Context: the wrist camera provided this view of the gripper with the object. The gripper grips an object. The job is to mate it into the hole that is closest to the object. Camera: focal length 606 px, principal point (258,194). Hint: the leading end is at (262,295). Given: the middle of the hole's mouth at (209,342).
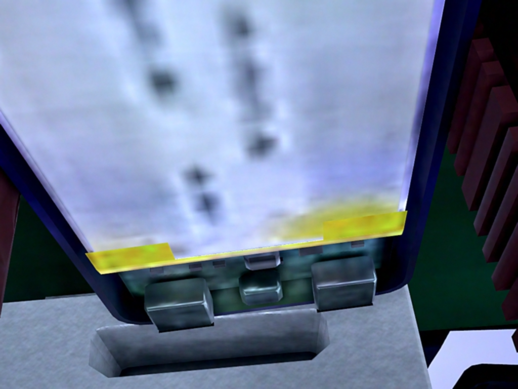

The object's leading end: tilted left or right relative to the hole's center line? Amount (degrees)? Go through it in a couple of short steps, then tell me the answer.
Leading end at (262,295)
50 mm back along its center line: (234,163)
If it were straight, that would be at (254,162)
The difference has a component of 20.1 px left
At about 6.24 px/mm, that's 20.1 / 6.24 = 3.2 mm
Its rear end leans asin(3.2 / 50) = 4° that way, so its leading end points right
Final answer: right, 4°
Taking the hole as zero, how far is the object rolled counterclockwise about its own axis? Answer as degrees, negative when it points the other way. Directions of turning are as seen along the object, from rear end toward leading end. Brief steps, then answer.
Across its leading end, its midline runs from (136,312) to (391,279)
Matched to the hole, that would run from (136,310) to (391,280)
So it's rolled about 1° counterclockwise
Final answer: 1
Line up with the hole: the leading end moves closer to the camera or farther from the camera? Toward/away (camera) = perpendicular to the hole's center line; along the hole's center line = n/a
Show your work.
Leading end at (262,295), hole at (209,342)
Gap along the axis ≈ 33.5 mm
Pushed straight in, it lands at (266,347)
Its miss has a component of 15.8 px closer to the camera
Scale that way ≈ 3.5 px/mm
Offset = 15.8 / 3.5 = 4.5 mm
Final answer: farther
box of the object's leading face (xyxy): [135, 256, 396, 336]
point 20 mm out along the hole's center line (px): (201,313)
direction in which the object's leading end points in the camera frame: [0.10, 0.56, 0.82]
